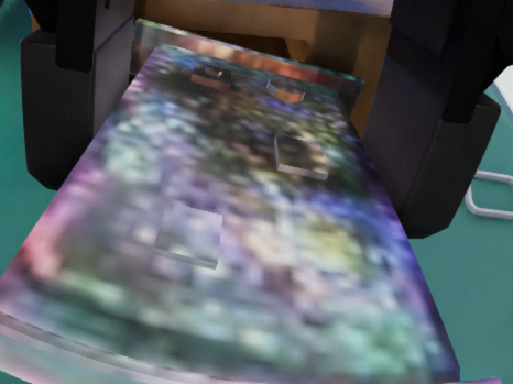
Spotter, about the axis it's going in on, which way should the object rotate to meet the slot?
Counterclockwise

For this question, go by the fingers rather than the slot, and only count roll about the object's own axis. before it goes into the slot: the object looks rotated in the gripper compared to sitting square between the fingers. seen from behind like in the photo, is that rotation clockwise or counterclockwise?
clockwise

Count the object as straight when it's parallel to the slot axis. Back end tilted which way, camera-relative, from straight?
Toward the camera.

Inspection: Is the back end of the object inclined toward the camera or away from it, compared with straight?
The back end is inclined 4° toward the camera.

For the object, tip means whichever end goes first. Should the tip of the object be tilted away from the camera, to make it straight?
No

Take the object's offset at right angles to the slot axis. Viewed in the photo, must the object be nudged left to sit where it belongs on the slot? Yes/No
Yes

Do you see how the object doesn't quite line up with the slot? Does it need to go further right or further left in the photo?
It needs to go further left.
